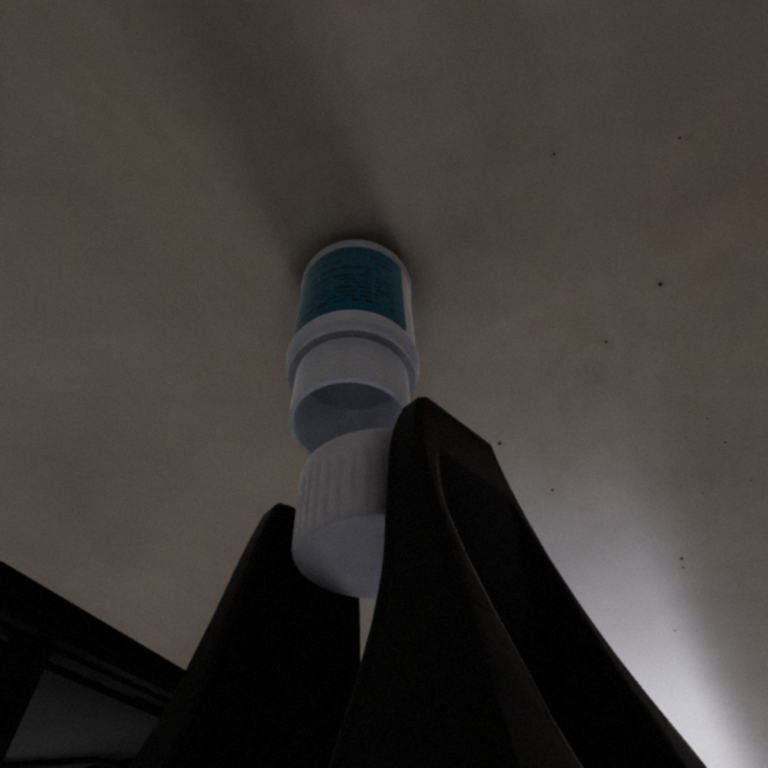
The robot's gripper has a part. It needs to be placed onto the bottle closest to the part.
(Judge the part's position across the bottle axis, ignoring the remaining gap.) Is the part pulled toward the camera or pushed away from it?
pulled
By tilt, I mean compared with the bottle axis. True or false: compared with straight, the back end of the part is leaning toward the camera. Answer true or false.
false
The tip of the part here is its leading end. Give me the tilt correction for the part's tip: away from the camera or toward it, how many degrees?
Away from the camera, 4°
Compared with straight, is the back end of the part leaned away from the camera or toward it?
Away from the camera
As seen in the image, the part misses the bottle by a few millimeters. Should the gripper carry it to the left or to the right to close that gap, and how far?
To the left, 8.1 mm
